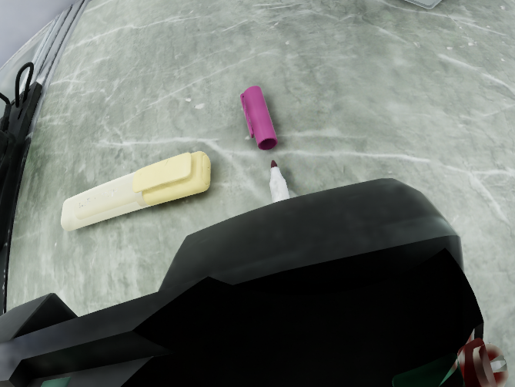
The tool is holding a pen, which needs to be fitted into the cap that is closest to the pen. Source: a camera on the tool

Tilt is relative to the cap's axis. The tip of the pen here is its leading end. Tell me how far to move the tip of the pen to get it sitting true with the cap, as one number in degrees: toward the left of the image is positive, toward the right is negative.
4°
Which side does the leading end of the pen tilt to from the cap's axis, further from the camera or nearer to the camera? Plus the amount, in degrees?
Further, 3 degrees
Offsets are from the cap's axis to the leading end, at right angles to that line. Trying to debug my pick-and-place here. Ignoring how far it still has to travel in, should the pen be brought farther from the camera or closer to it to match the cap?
Farther
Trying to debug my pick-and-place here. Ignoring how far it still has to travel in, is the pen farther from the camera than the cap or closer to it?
Closer
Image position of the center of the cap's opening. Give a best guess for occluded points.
(268, 144)
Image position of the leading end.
(272, 160)
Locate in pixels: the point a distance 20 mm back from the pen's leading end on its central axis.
(279, 193)
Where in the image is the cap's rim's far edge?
(269, 148)
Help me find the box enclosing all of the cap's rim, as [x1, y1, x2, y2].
[259, 138, 276, 149]
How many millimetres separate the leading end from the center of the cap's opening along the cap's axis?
13.0 mm
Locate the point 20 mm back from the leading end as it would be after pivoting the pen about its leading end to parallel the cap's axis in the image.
(283, 193)
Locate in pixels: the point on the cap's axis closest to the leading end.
(274, 163)
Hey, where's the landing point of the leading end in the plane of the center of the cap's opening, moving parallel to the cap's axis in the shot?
(266, 140)
